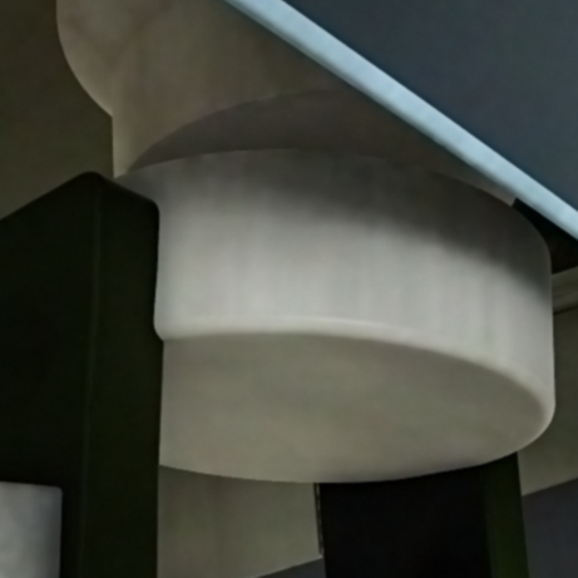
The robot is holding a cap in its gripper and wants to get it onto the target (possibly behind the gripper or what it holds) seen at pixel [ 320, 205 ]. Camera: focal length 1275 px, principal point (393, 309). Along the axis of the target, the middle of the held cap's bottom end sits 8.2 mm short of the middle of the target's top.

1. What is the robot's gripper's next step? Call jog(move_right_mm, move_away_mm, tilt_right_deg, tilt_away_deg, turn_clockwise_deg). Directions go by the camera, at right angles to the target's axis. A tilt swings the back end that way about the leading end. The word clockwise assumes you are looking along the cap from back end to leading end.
jog(2.0, 2.8, 7, -2, 0)
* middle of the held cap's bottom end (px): (306, 267)
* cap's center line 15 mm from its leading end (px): (299, 415)
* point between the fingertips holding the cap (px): (255, 302)
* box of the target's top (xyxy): [118, 90, 522, 292]
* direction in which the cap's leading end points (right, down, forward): [0.02, -0.93, 0.38]
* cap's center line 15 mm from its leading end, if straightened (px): (319, 412)
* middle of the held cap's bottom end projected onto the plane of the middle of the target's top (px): (299, 193)
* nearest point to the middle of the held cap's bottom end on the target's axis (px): (328, 278)
